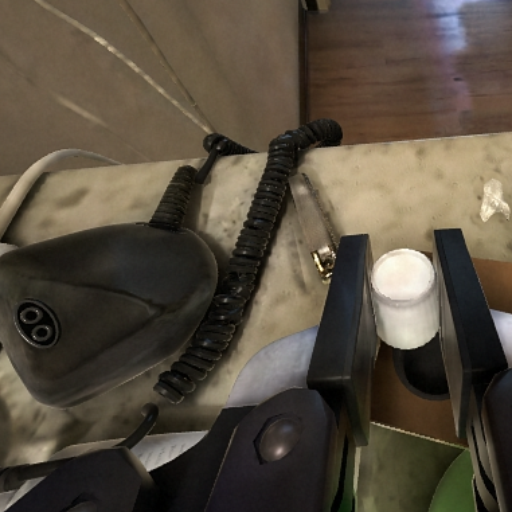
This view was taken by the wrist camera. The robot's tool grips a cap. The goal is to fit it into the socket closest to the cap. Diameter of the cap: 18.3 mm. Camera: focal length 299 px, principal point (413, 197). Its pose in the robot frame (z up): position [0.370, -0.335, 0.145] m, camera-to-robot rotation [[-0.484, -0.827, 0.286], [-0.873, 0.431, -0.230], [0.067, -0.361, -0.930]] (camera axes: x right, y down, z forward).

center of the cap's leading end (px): (406, 315)
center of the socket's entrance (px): (434, 350)
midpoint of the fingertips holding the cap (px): (403, 261)
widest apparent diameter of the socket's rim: 82 px
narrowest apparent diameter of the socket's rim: 76 px
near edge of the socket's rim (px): (450, 393)
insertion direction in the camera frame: [0.12, 0.65, 0.75]
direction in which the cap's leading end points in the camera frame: [0.03, 0.74, 0.67]
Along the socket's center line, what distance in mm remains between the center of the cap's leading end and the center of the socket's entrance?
Can't tell exactly when looking along the axis: probably 3 to 14 mm. A look from the side would help.
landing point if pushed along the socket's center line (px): (409, 322)
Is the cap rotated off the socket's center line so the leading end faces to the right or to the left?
left
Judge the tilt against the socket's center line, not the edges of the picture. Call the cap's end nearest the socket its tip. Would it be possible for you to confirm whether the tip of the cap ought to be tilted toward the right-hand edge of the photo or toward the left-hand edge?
It ought to be tilted toward the right-hand edge.
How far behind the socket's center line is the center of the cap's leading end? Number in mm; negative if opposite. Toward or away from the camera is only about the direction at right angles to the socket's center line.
9
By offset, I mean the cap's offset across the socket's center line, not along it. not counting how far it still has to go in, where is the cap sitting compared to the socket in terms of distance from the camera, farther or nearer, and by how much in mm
farther, 9 mm
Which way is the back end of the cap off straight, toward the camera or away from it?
Away from the camera, by 5°.
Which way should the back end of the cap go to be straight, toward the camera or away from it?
Toward the camera, by 5°.
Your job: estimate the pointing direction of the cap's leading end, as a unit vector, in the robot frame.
[-0.44, 0.14, -0.89]
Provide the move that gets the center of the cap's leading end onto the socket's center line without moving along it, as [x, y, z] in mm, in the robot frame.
[-9.0, -2.4, 3.7]
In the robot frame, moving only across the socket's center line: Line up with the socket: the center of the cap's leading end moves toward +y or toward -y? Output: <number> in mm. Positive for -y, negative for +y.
2
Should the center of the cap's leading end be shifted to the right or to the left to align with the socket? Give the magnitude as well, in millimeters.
4 mm right
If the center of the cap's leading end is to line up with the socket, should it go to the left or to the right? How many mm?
4 mm right
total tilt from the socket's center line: 9 degrees
